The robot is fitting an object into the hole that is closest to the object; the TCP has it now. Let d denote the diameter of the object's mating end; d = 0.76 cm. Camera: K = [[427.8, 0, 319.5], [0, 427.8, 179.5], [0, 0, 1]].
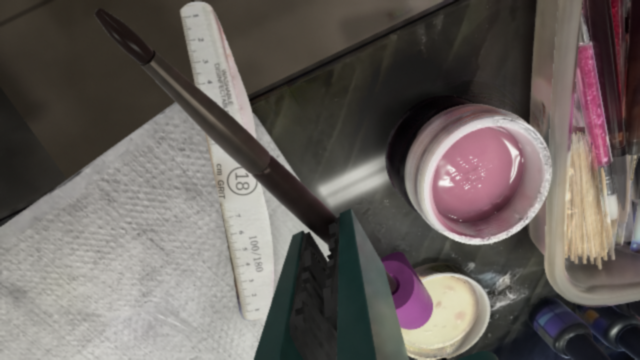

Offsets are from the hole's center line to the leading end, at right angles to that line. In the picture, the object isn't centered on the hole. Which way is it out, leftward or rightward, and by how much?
Rightward, 1.3 mm

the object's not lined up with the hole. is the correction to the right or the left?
to the left

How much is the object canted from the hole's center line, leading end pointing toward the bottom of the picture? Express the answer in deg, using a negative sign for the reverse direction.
-0.5

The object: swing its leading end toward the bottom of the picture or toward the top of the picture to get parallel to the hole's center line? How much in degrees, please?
0.5° down

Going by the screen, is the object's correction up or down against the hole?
The correction is up on the screen.

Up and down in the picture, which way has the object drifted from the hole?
Down
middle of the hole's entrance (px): (388, 285)
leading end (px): (390, 286)
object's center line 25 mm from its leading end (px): (371, 268)
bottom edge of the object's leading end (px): (391, 293)
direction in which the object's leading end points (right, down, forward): [0.43, 0.48, 0.77]
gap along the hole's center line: 1.5 mm
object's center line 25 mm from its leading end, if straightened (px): (372, 268)
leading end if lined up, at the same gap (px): (387, 284)
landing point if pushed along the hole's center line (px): (391, 287)
